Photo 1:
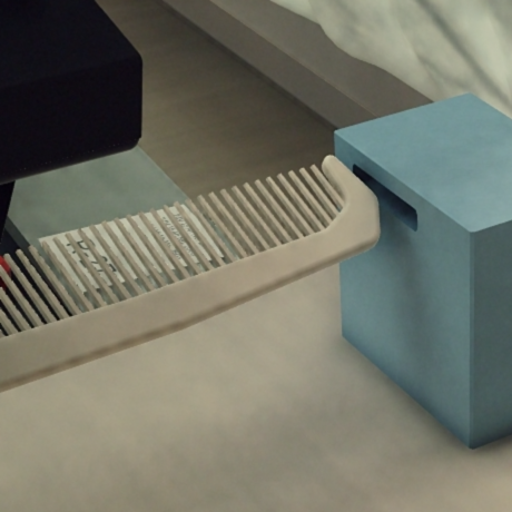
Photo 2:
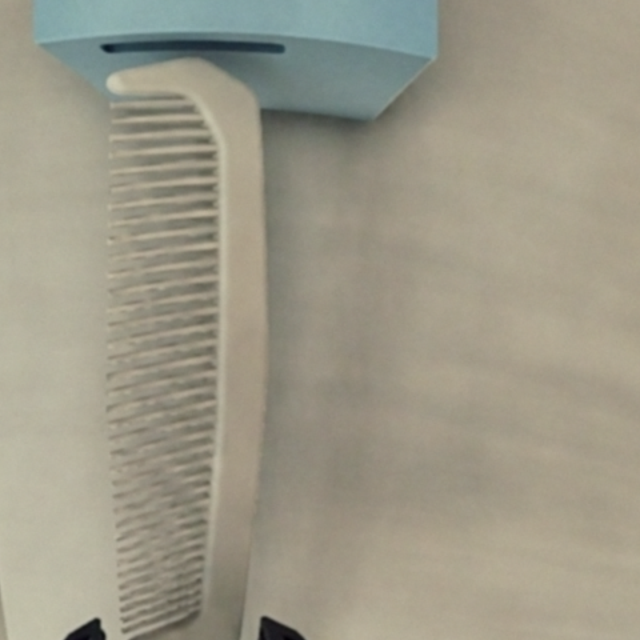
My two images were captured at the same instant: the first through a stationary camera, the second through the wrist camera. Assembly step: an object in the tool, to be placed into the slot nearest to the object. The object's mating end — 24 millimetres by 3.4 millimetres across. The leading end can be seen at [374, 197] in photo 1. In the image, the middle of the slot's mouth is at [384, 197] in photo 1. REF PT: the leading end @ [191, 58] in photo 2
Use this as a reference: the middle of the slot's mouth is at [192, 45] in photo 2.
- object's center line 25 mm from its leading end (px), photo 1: [268, 230]
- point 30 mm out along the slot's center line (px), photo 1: [256, 235]
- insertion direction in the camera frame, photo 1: [0.84, -0.29, 0.45]
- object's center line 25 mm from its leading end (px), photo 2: [189, 213]
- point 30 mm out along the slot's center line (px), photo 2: [190, 230]
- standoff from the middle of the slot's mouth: 2.3 mm
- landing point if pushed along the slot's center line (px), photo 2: [191, 44]
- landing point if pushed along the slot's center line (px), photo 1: [384, 195]
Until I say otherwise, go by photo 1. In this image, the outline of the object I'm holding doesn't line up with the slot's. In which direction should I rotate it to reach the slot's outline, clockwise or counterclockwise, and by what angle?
Counterclockwise, 32°.
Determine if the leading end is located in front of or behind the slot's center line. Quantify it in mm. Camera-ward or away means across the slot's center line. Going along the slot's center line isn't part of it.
in front, 0.2 mm
